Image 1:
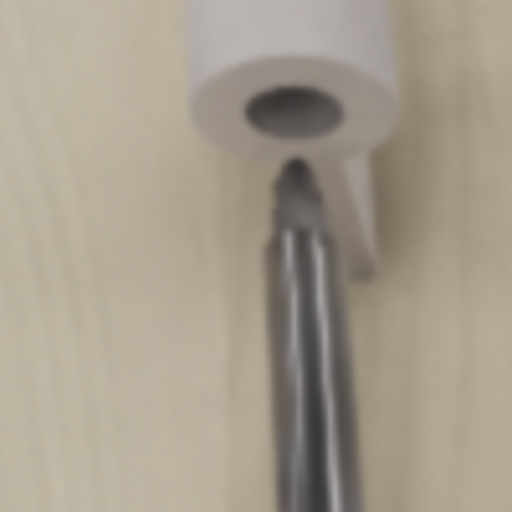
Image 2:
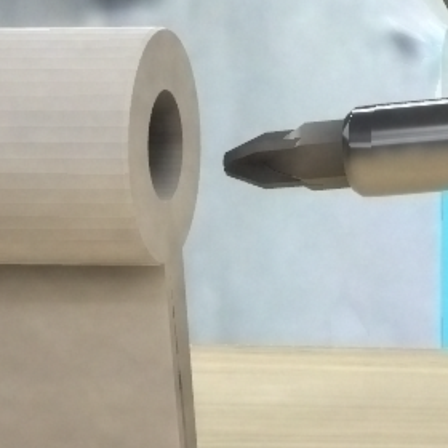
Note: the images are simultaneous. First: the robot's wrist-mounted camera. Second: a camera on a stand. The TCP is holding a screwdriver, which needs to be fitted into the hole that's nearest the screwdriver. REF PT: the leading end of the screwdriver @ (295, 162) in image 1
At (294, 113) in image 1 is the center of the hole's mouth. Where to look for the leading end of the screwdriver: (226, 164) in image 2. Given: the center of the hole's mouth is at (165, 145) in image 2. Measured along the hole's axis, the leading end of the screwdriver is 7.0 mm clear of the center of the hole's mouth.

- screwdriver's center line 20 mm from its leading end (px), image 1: (305, 282)
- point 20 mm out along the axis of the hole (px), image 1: (301, 235)
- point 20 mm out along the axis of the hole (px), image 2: (340, 146)
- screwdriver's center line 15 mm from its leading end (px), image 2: (358, 152)
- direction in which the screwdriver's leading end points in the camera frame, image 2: [-0.96, 0.09, 0.25]
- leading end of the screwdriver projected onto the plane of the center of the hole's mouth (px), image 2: (165, 164)
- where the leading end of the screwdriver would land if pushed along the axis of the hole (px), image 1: (293, 122)
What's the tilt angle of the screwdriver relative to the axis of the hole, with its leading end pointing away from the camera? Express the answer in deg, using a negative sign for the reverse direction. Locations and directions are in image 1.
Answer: 5
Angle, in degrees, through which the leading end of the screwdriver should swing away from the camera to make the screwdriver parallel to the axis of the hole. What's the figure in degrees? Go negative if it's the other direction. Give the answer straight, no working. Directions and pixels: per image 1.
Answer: -5
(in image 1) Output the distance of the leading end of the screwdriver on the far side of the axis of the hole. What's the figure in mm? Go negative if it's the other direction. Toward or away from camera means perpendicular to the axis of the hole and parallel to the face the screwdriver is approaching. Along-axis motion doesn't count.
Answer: 2.0
